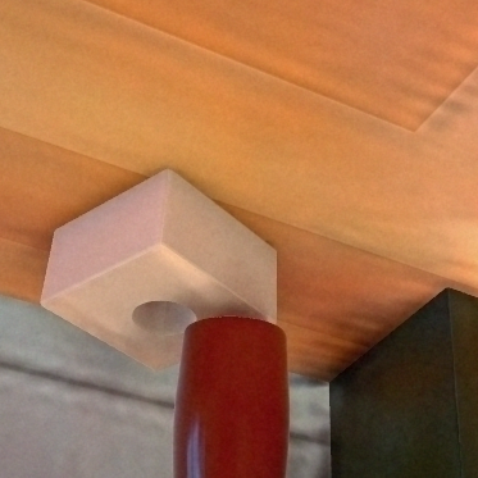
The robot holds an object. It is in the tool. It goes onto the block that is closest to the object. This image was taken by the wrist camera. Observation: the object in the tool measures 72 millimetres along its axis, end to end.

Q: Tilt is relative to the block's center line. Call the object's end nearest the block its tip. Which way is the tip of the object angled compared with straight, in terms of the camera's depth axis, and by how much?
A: Toward the camera, 10.9°
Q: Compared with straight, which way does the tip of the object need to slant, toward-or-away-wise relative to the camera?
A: Away from the camera
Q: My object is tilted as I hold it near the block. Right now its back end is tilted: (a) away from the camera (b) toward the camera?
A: a
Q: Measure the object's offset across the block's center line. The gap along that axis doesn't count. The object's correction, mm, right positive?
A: -13.2 mm
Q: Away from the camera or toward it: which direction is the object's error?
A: Toward the camera.
